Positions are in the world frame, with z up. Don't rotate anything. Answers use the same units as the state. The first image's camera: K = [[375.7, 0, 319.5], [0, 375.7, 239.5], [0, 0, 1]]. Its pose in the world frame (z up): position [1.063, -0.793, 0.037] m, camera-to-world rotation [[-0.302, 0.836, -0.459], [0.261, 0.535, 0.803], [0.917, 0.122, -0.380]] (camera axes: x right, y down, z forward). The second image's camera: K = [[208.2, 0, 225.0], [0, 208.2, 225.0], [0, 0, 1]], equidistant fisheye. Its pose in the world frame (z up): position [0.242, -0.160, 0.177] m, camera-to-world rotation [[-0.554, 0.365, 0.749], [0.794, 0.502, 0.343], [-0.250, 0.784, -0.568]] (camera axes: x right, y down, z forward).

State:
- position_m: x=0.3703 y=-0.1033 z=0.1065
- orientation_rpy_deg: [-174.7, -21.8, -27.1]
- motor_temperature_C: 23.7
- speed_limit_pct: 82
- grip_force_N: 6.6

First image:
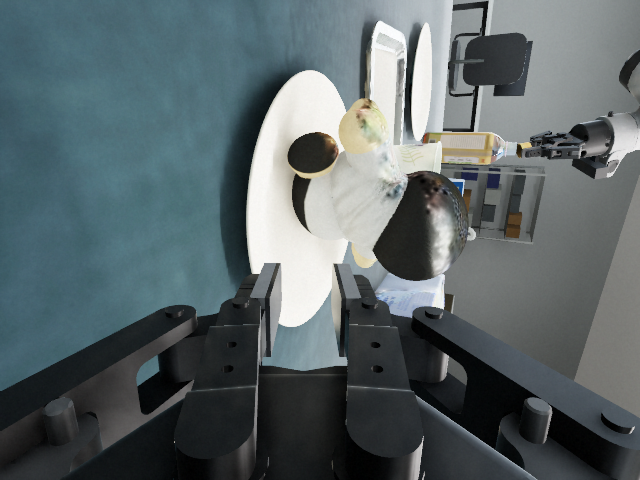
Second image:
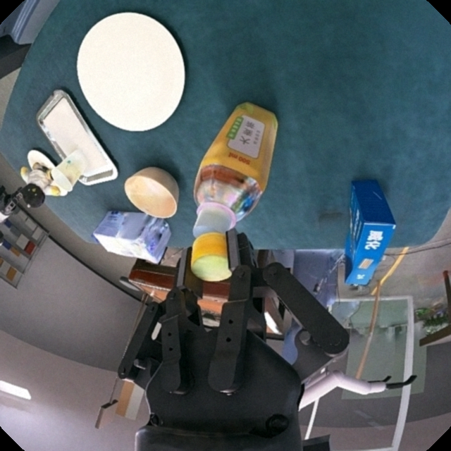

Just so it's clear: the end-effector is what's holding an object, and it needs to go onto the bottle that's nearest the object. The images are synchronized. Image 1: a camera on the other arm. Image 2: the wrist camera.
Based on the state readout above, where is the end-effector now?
x=0.3703 y=-0.1033 z=0.1065
